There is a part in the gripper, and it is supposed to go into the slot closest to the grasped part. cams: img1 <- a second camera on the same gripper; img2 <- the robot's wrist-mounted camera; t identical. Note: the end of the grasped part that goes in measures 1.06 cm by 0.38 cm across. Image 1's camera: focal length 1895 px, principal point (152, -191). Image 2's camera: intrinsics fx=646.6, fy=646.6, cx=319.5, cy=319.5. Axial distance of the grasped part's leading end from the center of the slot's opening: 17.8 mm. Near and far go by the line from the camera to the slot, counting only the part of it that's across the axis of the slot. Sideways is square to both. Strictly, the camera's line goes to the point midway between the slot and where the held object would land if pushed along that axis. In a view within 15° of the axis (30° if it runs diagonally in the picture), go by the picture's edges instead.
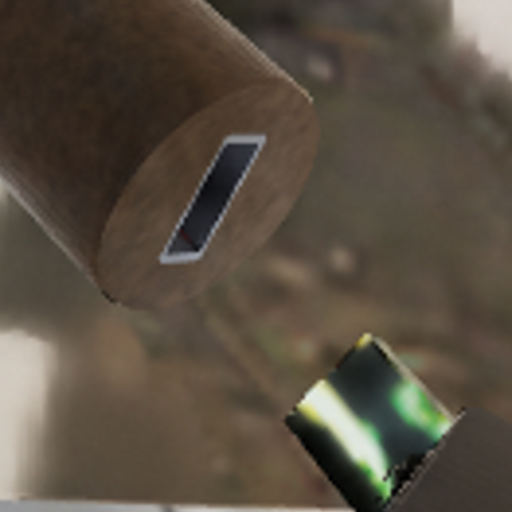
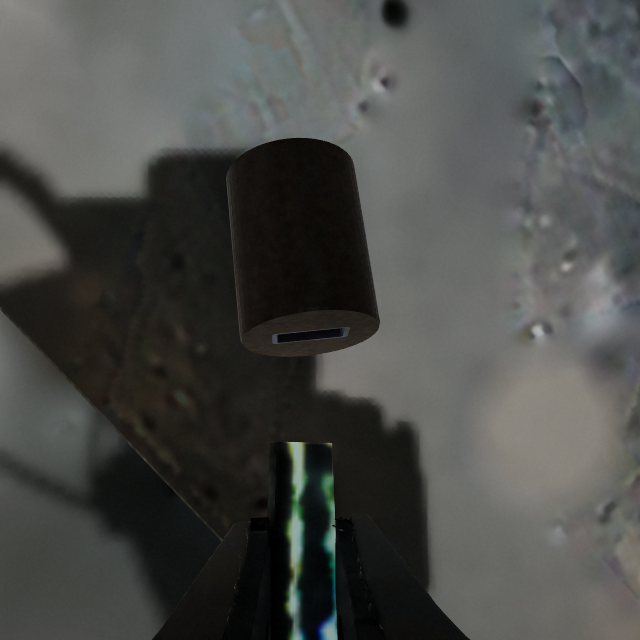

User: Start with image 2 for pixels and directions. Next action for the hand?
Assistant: Swing the part's back end 6.4° right and 3.1° closer to the camera, pivoting on its leading end. Roll it 20.4° counterclockwise, as seen from its back end. Move the part 4 mm right. Then guide it straight in.
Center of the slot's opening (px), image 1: (212, 199)
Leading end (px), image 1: (331, 378)
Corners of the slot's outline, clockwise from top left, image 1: (225, 143), (260, 143), (200, 252), (164, 255)
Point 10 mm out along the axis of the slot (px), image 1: (289, 276)
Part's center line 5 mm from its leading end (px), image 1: (373, 428)
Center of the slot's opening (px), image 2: (310, 335)
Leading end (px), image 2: (301, 443)
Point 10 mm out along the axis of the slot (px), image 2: (318, 392)
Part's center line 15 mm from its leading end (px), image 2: (301, 542)
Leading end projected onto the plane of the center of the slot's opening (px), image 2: (289, 337)
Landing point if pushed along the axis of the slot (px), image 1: (191, 235)

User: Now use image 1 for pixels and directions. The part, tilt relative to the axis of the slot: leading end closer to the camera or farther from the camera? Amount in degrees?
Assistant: 6.1° closer

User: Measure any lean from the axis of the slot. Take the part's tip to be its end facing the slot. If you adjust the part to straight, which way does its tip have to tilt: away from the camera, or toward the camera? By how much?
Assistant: Away from the camera, 6.1 degrees
